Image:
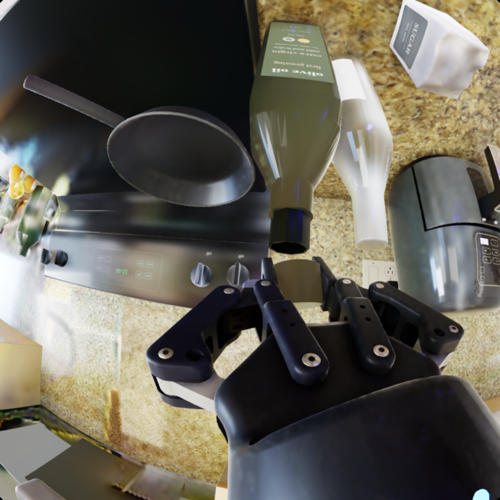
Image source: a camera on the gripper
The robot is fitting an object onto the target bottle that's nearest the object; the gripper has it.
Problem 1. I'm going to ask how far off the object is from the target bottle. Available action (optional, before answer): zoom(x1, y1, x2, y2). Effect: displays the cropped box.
zoom(230, 210, 340, 320)
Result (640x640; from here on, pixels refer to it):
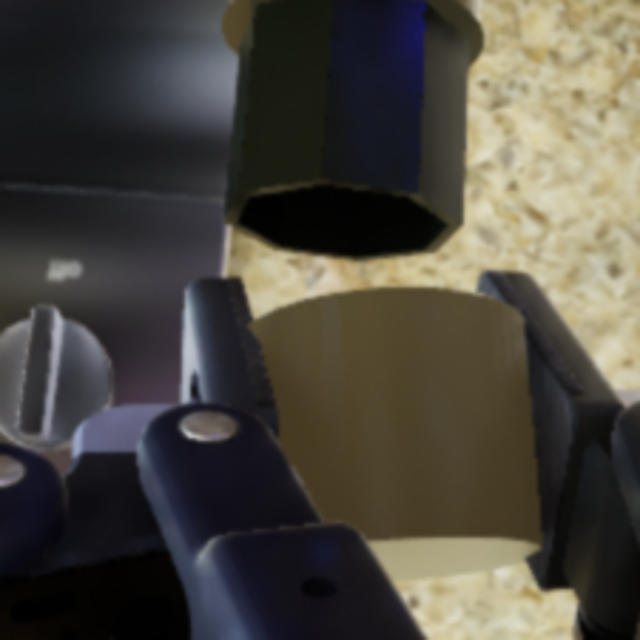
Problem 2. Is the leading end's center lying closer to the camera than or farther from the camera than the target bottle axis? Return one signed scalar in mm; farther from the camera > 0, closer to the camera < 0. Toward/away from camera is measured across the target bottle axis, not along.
4.8
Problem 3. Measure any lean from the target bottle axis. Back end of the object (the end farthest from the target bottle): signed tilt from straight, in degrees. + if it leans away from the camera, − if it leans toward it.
-3°
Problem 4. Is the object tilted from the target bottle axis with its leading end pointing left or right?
Left
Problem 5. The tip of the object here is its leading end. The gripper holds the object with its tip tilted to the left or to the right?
The tip is tilted to the left.
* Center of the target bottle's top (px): (341, 223)
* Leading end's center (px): (379, 332)
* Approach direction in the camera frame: [0.12, -0.94, 0.31]
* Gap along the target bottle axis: 10.7 mm
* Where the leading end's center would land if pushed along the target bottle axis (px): (385, 240)
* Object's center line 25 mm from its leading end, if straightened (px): (361, 559)
